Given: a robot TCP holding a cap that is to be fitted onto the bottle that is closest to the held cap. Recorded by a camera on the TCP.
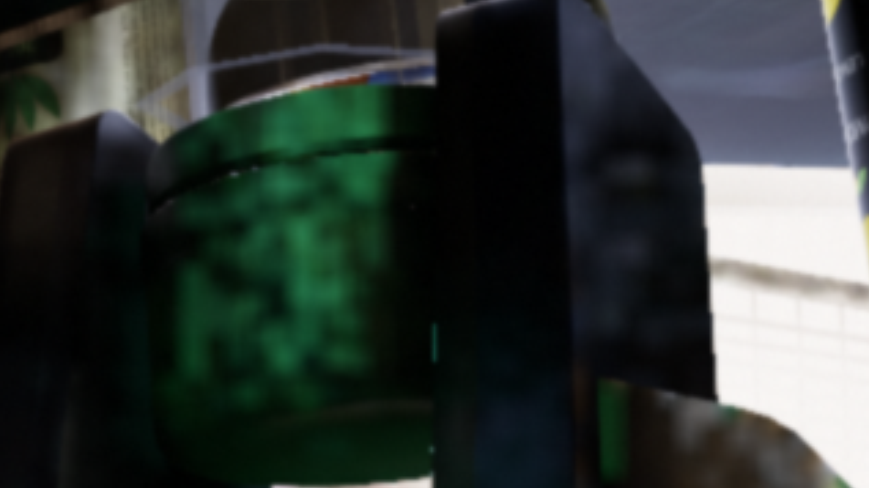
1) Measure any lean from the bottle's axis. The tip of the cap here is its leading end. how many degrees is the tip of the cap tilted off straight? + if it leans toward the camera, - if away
-7°

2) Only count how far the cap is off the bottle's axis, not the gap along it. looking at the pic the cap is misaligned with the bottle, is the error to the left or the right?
to the right

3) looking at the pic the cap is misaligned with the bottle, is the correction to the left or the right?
to the left

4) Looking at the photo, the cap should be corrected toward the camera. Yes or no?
Yes

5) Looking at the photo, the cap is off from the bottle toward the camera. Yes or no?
No

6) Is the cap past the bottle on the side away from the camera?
Yes
